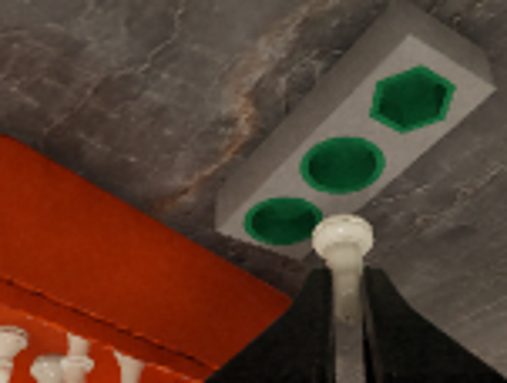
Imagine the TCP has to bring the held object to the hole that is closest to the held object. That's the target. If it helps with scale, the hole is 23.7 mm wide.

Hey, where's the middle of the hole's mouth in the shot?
x=342, y=166
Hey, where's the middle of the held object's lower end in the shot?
x=342, y=230
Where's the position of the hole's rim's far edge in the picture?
x=345, y=188
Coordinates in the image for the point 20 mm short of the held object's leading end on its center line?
x=347, y=286
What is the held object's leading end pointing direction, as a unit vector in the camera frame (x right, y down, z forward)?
[-0.11, -0.77, 0.63]
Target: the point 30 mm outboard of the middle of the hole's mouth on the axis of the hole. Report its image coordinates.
x=351, y=236
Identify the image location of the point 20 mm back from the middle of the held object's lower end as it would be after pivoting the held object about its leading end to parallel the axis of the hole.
x=348, y=285
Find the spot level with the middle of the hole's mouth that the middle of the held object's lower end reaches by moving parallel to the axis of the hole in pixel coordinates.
x=333, y=157
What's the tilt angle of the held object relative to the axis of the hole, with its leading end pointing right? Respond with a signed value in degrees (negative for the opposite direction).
1
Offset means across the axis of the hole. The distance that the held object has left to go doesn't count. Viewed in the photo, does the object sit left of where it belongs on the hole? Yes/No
Yes
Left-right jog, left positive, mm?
-2.7 mm
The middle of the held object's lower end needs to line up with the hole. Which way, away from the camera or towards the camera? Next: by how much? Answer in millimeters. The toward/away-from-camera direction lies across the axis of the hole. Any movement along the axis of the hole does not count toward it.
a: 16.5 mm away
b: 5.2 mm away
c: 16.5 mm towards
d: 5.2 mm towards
b
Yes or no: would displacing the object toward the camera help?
No
